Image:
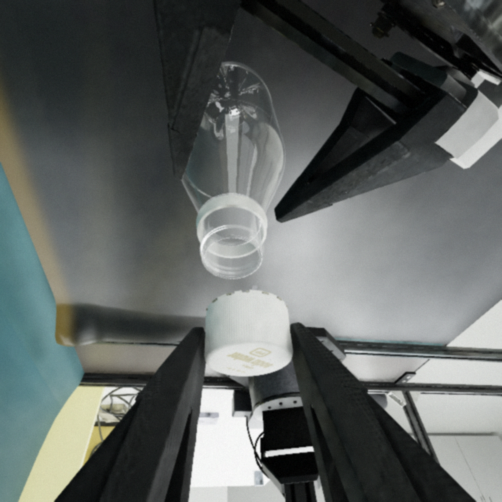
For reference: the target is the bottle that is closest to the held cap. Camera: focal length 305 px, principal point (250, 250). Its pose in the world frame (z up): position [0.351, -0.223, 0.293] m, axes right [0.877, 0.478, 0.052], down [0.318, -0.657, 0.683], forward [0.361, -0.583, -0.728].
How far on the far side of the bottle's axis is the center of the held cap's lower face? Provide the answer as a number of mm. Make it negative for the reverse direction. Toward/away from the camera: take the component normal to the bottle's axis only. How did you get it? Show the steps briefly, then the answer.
Leading end at (247, 312), bottle at (232, 258)
Gap along the axis ≈ 19.8 mm
Pushed straight on, it lands at (245, 273)
Its miss has a component of 15.4 px away from the camera
Scale that way ≈ 1.7 px/mm
Offset = 15.4 / 1.7 = 9.1 mm
Answer: 9.1
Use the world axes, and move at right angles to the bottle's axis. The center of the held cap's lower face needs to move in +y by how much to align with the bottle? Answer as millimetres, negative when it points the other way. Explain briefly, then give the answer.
Move right ≈ -5.0 mm, along [0.88, 0.47, 0.00]
Move away from the camera ≈ -9.1 mm, along [0.47, -0.88, 0.00]
y: -5.0 × 0.47 + -9.1 × -0.88 = 5.7 mm
Answer: 5.7
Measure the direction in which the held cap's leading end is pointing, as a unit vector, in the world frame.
[-0.04, 0.08, -1.00]
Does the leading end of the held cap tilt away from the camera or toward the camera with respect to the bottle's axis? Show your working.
Leading end at (247, 312)
10 mm back along its center line: (248, 338)
If it were straight, that would be at (248, 336)
The difference has a component of 1.3 px away from the camera
At about 1.53 px/mm, that's 1.3 / 1.53 = 0.8 mm
Its rear end leans asin(0.8 / 10) = 5° that way, so its leading end points toward the camera
Answer: Toward
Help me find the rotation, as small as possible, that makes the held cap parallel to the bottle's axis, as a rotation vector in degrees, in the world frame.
[-4, -2, 0]
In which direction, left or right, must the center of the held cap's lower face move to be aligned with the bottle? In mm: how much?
Left, 5.0 mm
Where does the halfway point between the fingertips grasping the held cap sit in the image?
(247, 326)
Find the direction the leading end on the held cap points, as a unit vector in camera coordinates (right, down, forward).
[-0.05, -0.74, 0.67]
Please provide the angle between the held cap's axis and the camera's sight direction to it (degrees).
60 deg
